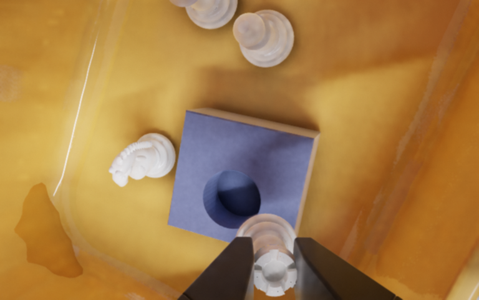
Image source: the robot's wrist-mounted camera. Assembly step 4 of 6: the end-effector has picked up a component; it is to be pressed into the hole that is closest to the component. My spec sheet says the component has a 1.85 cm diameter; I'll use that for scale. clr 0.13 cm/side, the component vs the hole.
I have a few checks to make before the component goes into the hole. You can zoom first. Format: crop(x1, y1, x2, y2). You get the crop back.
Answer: crop(180, 50, 430, 300)
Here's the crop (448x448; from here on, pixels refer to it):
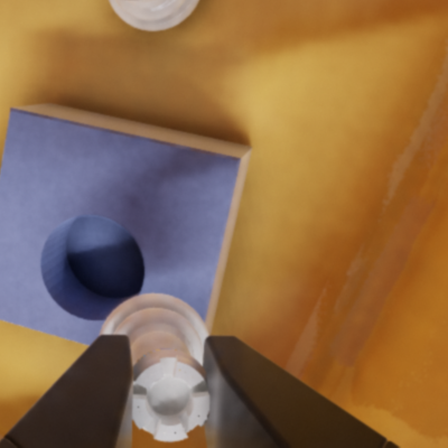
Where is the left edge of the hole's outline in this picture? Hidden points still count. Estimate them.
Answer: [40, 264]
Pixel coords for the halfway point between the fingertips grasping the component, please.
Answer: [158, 372]
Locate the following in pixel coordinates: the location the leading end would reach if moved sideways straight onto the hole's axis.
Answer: [56, 297]
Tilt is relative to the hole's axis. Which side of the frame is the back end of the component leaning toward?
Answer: Right
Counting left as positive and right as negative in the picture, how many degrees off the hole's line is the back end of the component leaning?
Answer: -16.4°
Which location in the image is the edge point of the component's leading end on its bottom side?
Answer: [153, 403]
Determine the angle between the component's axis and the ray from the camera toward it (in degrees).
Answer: 14.4 deg
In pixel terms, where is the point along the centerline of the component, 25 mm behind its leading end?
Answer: [167, 393]
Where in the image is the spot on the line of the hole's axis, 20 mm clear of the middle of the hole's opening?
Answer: [58, 295]
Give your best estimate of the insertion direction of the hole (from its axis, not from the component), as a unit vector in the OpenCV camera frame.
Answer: [0.27, -0.13, 0.95]
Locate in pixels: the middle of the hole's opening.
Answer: [91, 268]
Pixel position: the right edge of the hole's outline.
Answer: [144, 271]
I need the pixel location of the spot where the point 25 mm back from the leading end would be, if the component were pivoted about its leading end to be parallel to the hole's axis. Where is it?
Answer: [114, 409]
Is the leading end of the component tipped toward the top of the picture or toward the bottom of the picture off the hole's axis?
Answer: down
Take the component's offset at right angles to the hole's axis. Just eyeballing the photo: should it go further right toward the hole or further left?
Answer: It should go further left.
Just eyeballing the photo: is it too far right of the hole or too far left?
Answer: It's too far right.
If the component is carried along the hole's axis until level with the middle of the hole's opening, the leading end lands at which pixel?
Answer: [176, 310]
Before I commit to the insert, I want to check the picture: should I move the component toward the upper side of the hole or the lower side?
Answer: Move it toward the upper side in the picture.
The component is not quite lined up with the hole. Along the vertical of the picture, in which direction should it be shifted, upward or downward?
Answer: Upward
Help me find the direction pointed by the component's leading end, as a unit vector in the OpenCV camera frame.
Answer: [-0.02, -0.03, 1.00]
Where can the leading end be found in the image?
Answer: [153, 347]
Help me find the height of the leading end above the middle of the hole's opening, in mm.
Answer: 21.1 mm
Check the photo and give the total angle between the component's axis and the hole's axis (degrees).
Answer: 17.6 deg
